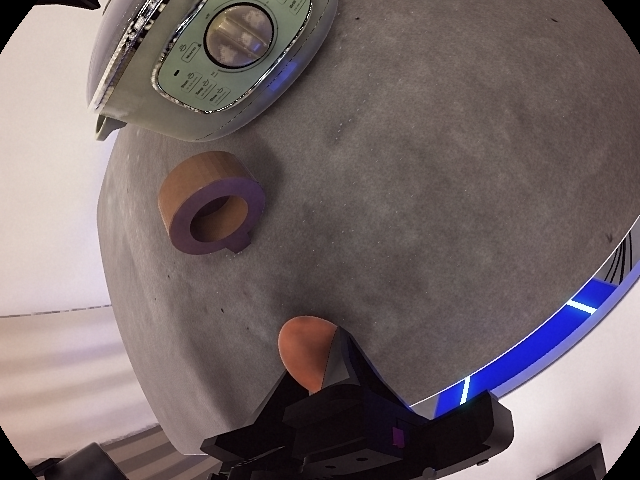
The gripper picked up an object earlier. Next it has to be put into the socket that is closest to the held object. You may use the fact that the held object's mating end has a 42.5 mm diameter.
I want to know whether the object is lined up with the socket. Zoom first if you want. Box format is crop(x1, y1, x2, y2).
crop(140, 150, 450, 460)
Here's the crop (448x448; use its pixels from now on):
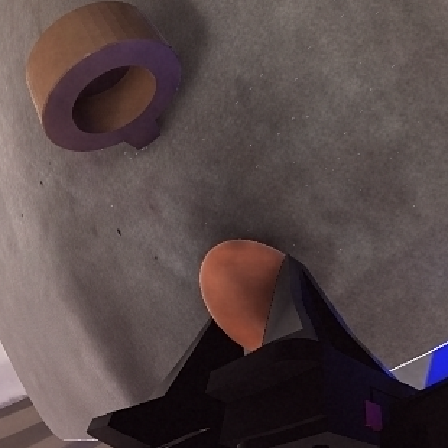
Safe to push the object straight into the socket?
No. Swing the object's rear end 10° left, pivoting on its leading end. Move the object 0.8 mm left and 19.8 mm toward the camera. Then guide it straight in.
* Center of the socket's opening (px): [115, 101]
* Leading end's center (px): [210, 250]
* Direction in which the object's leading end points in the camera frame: [-0.72, -0.62, 0.30]
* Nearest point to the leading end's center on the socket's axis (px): [204, 244]
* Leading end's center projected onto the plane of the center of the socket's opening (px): [128, 120]
